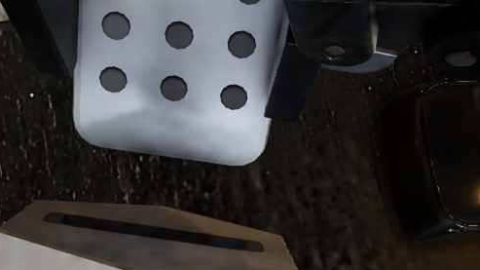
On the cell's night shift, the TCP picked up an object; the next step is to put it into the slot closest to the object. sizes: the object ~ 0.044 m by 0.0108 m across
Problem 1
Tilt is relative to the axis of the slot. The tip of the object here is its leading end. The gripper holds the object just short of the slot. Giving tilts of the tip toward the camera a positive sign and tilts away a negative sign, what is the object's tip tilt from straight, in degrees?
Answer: -24°
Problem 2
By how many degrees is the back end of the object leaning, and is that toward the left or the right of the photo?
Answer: 2°, toward the left.
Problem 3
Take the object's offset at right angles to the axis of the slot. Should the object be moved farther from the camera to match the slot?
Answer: Yes
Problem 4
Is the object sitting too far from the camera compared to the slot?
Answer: No
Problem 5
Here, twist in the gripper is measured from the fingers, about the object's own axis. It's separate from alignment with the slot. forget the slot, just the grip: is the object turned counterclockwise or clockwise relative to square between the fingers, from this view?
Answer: counterclockwise
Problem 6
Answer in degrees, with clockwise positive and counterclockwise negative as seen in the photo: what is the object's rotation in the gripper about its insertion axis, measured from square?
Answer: -4°
